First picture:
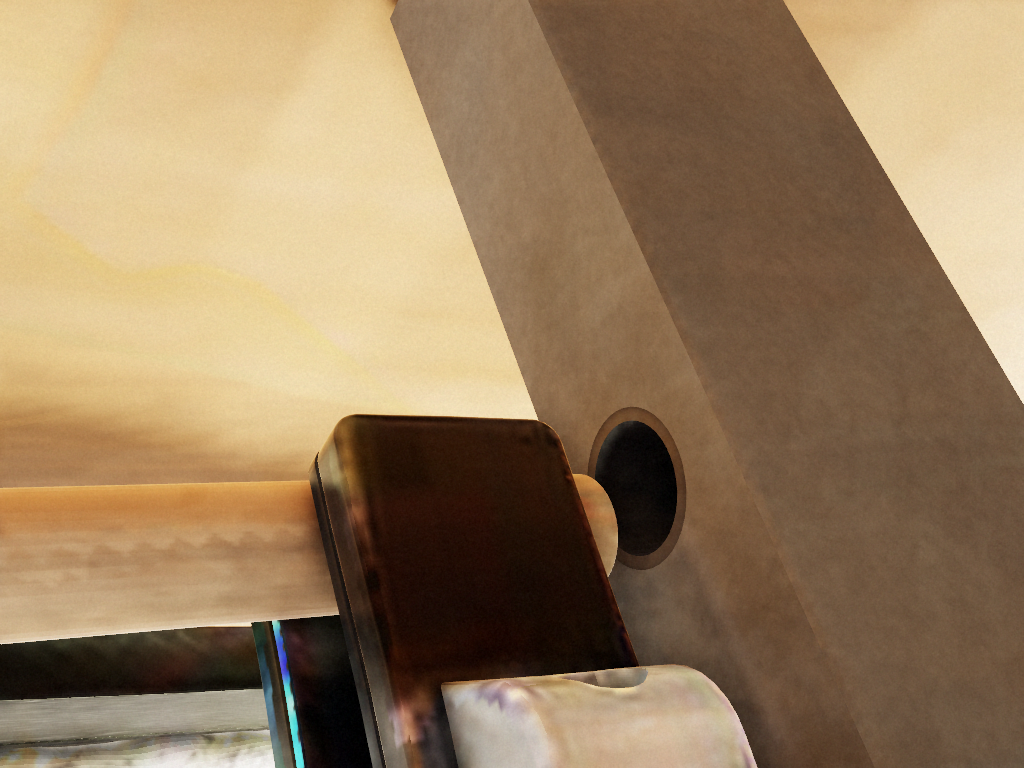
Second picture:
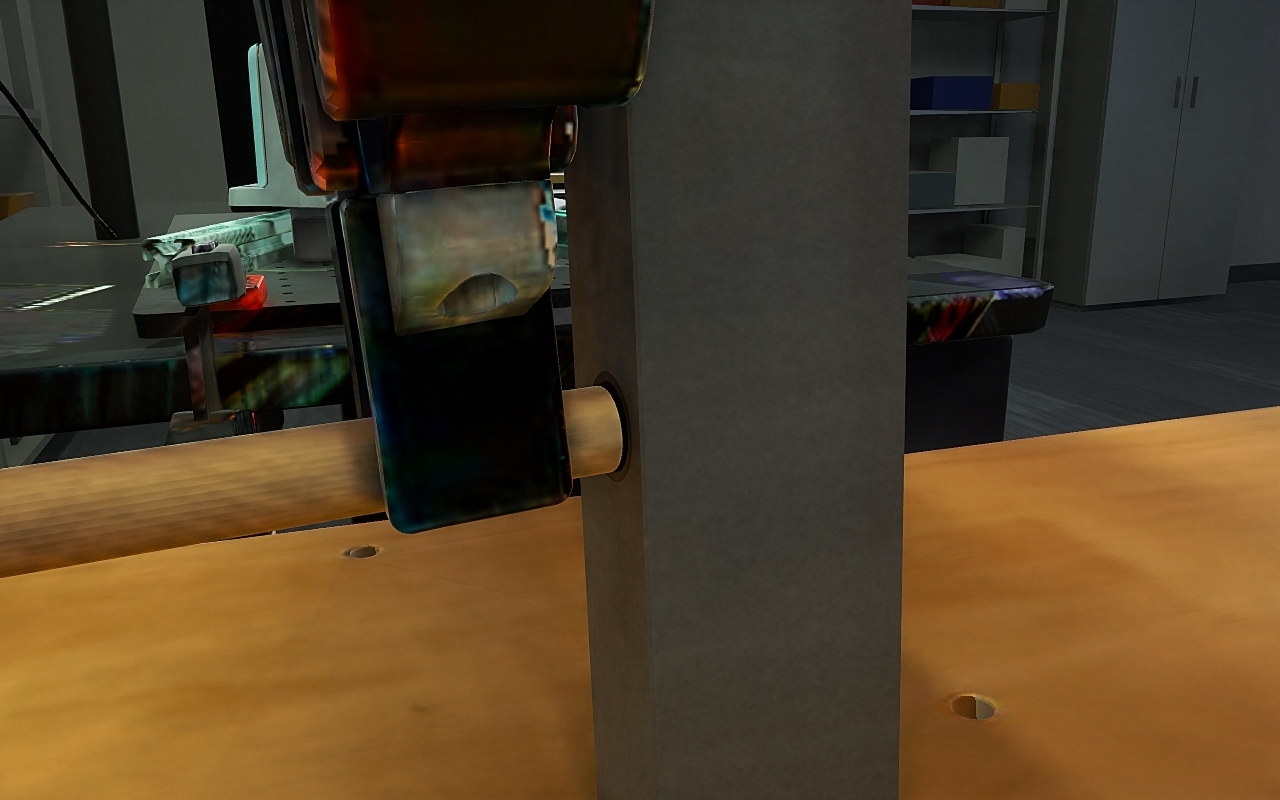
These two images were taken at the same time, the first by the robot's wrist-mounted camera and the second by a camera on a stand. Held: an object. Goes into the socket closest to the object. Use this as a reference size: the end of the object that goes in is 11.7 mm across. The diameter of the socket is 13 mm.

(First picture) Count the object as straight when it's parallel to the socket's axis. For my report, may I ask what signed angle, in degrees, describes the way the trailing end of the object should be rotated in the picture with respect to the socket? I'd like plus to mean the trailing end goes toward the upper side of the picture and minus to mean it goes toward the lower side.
-2°
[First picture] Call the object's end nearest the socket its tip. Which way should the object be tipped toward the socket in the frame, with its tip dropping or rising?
rising
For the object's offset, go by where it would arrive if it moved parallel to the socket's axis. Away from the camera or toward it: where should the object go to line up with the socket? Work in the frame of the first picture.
Toward it
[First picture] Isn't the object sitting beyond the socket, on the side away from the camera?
Yes
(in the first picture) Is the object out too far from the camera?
Yes
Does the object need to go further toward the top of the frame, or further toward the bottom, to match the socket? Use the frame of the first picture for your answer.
Further toward the top
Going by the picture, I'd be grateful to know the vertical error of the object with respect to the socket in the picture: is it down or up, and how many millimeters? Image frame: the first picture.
Down, 4 mm
